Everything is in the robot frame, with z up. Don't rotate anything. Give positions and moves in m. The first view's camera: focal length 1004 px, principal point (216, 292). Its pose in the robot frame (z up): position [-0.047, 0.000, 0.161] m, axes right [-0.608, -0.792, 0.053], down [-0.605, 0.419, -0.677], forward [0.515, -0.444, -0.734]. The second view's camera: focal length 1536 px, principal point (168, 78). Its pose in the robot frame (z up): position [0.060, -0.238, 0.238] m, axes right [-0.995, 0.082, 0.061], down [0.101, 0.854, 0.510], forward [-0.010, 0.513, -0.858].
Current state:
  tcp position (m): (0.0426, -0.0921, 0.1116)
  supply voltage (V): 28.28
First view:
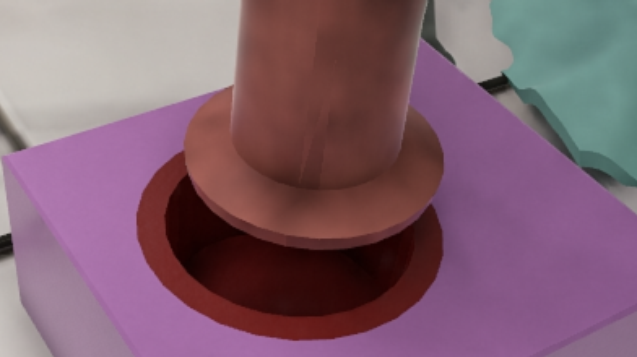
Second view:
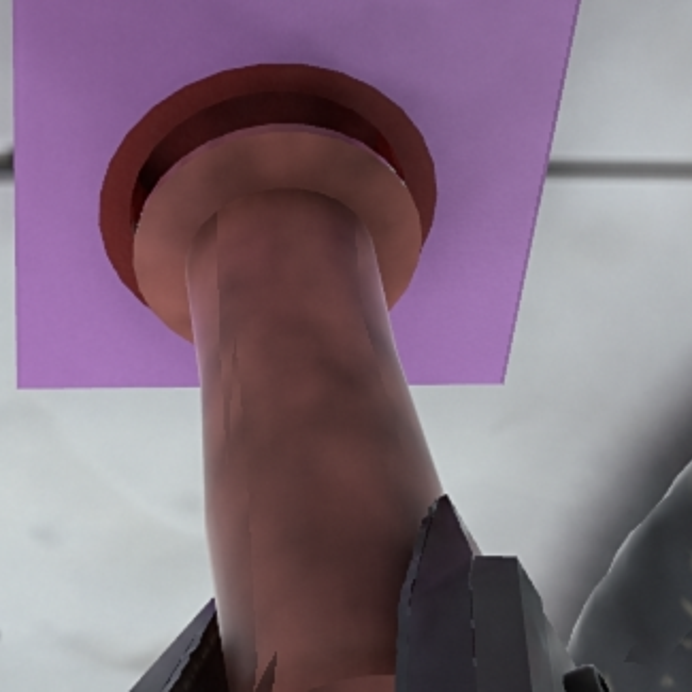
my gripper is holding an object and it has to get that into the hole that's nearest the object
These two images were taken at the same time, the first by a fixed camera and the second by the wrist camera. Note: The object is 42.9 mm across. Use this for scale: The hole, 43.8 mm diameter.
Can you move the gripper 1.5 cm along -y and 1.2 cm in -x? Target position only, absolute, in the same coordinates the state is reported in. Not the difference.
(0.0306, -0.1071, 0.1116)
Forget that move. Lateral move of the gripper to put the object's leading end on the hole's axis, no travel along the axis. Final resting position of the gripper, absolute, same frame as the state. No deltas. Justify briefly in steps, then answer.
Now at (0.0426, -0.0921, 0.1116)
Move by (-0.0002, 0.0033, 0.0000)
x: 0.0426 - 0.0002 = 0.0424
y: -0.0921 + 0.0033 = -0.0888
z: 0.1116 + 0.0000 = 0.1116
Answer: (0.0424, -0.0888, 0.1116)
